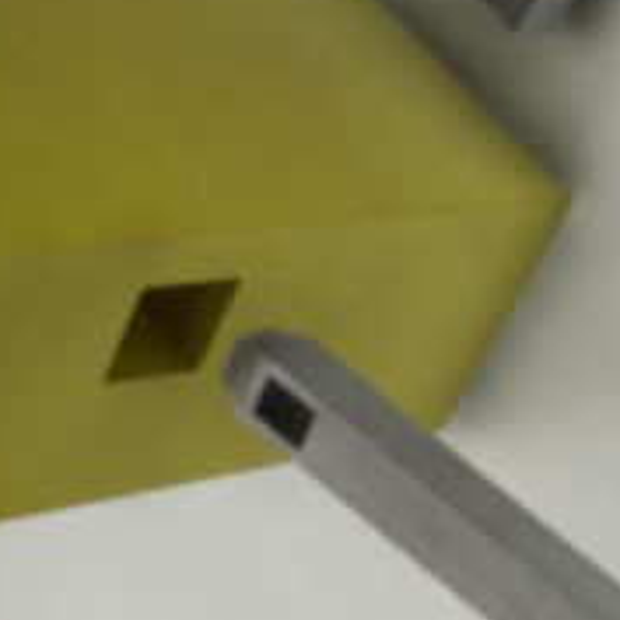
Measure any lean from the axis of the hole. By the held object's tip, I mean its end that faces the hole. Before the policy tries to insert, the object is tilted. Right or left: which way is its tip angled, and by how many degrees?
Left, 9 degrees
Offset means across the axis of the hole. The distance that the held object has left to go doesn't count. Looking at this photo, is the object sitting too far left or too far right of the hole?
It's sitting too far right.
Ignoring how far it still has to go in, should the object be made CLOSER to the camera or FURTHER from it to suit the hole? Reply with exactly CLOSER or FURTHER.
FURTHER
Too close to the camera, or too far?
Too close.
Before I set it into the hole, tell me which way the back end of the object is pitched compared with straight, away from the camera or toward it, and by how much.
Away from the camera by 4°
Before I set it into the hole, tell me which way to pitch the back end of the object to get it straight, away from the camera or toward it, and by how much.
Toward the camera by 4°
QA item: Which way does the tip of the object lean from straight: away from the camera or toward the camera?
The tip leans 4° toward the camera.
